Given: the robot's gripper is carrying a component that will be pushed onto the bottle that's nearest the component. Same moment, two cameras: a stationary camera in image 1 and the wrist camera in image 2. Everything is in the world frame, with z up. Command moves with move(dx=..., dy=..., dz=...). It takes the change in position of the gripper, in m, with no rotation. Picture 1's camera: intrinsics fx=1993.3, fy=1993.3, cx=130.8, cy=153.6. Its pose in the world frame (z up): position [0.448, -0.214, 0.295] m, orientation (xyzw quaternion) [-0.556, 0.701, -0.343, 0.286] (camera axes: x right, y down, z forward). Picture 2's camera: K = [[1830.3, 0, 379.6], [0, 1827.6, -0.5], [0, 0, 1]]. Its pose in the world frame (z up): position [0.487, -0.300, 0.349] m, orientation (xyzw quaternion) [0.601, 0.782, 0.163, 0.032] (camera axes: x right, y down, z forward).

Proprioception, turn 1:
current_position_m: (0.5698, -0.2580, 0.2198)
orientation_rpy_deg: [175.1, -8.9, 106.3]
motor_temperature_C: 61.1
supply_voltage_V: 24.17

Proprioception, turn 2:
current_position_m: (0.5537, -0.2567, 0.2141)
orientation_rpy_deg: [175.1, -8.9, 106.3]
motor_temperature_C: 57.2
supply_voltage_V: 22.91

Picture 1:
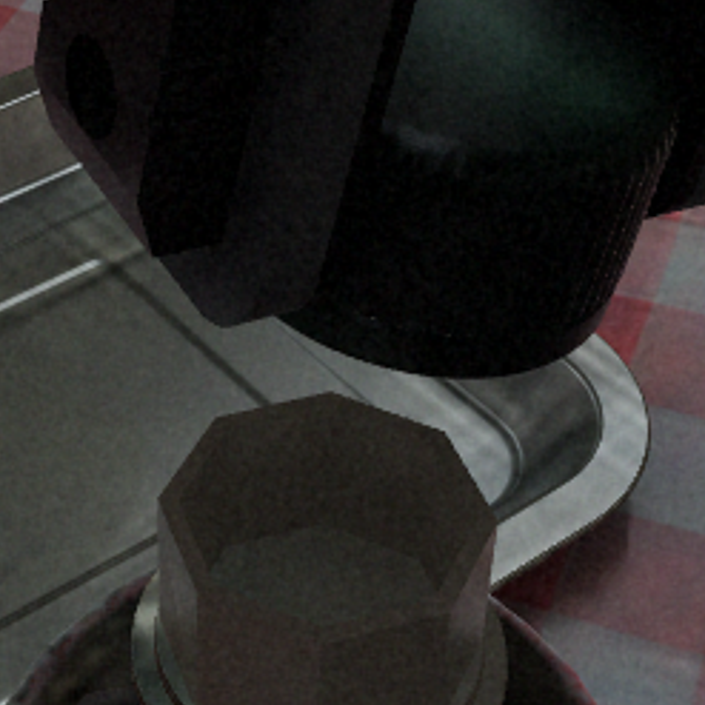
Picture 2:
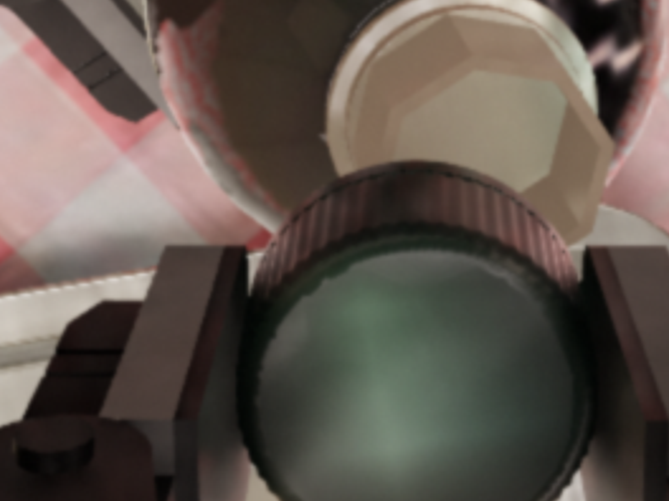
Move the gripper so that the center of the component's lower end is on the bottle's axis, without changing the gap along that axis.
move(dx=-0.0091, dy=0.0082, dz=0.0000)
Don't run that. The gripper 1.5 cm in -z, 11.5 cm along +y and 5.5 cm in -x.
move(dx=-0.0550, dy=0.1150, dz=-0.0150)
